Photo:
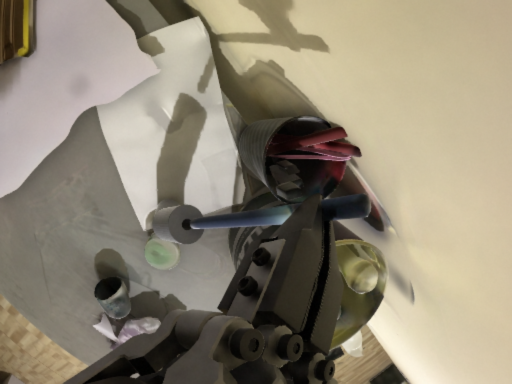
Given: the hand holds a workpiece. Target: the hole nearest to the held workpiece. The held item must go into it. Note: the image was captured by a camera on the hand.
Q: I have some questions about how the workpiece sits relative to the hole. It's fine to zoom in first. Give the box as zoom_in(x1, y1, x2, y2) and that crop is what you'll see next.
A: zoom_in(160, 180, 260, 280)
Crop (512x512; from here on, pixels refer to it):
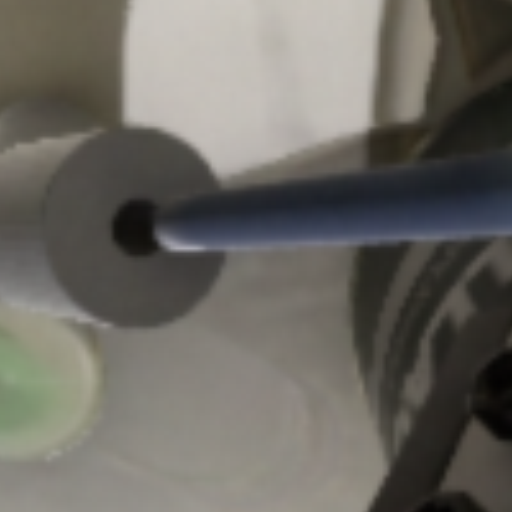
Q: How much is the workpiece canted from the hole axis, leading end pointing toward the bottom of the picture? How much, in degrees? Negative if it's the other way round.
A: +2
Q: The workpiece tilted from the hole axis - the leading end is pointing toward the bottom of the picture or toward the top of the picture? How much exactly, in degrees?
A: 2° down
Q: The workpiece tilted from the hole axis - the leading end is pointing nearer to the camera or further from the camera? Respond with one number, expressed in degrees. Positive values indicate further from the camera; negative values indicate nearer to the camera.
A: -1
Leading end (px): (175, 223)
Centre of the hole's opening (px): (139, 228)
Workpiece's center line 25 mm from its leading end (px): (250, 217)
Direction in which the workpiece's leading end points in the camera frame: [-0.62, 0.14, 0.77]
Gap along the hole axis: 1.03 cm
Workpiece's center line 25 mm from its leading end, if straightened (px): (248, 223)
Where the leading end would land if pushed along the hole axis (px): (150, 223)
